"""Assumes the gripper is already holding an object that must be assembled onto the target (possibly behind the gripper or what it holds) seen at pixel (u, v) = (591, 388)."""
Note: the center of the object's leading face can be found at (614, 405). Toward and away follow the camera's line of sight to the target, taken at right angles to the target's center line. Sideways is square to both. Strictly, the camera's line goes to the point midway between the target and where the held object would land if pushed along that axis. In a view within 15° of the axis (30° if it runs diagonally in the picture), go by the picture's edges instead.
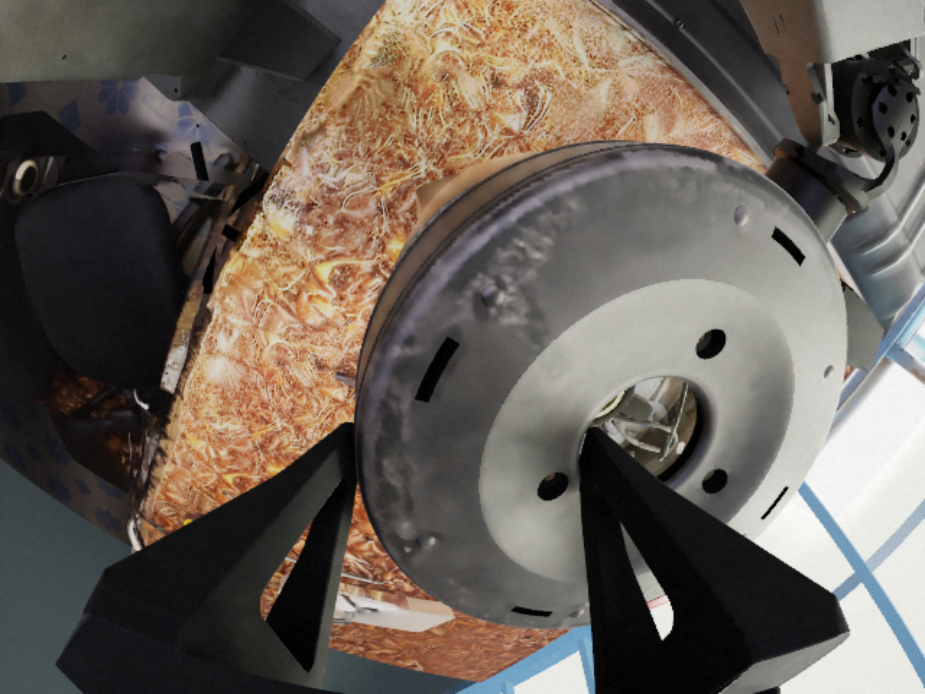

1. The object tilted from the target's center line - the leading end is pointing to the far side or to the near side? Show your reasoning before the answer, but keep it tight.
Leading end at (614, 405)
30 mm back along its center line: (660, 460)
If it were straight, that would be at (650, 470)
The difference has a component of 3.1 px to the near side
At about 2.47 px/mm, that's 3.1 / 2.47 = 1.3 mm
Its back end leans asin(1.3 / 30) = 2° that way, so its leading end points to the far side
So: Far side
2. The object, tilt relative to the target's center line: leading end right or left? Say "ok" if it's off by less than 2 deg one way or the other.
Left
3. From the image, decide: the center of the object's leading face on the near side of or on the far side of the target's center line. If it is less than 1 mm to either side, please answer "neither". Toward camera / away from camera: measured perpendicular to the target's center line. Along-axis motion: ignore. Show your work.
Leading end at (614, 405), target at (591, 388)
Gap along the axis ≈ 17.5 mm
Pushed straight on, it lands at (597, 375)
Its miss has a component of 8.0 px to the near side
Scale that way ≈ 2.33 px/mm
Offset = 8.0 / 2.33 = 3.4 mm
So: Near side
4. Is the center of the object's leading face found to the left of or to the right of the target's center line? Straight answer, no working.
Right
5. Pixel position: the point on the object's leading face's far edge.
(678, 531)
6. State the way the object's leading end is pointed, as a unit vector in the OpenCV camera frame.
[-0.12, -0.37, 0.92]
